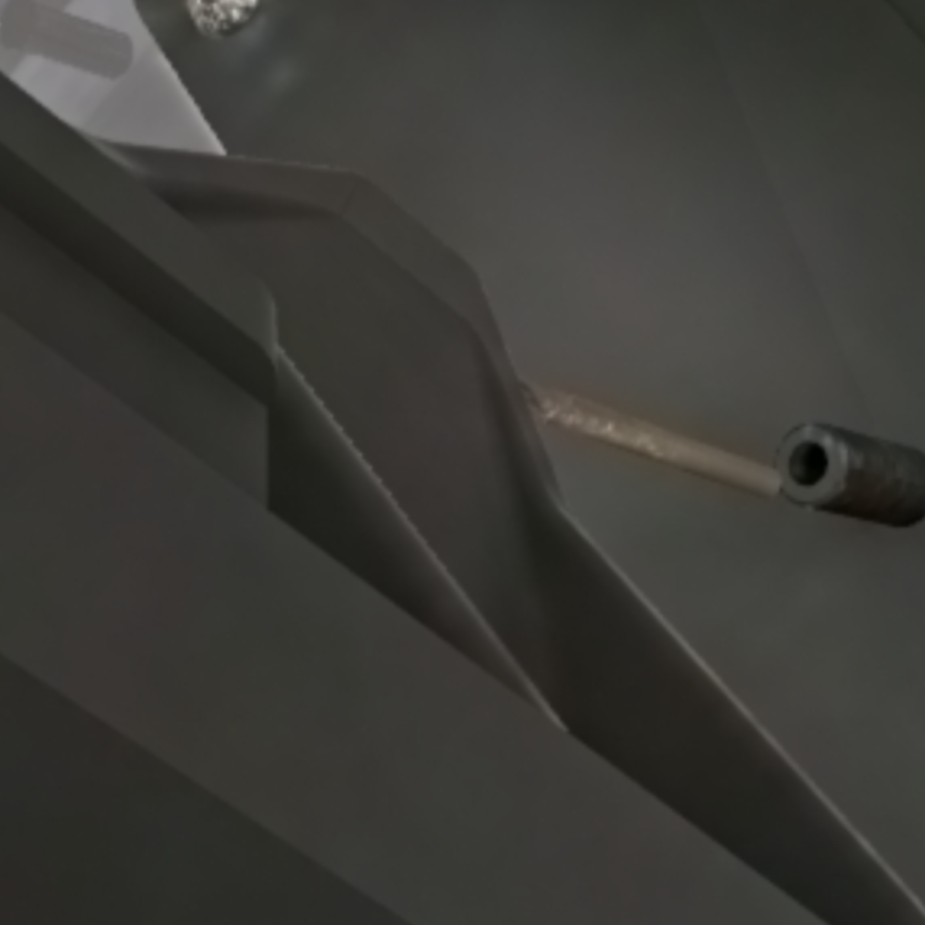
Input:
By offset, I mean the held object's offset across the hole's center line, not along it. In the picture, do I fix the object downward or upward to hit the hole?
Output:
Fix it upward in the picture.

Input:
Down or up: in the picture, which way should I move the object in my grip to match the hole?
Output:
up

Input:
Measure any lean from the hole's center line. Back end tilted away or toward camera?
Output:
toward

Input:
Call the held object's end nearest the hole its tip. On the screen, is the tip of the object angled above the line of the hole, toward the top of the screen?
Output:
No

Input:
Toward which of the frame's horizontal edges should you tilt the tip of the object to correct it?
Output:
Toward the top edge
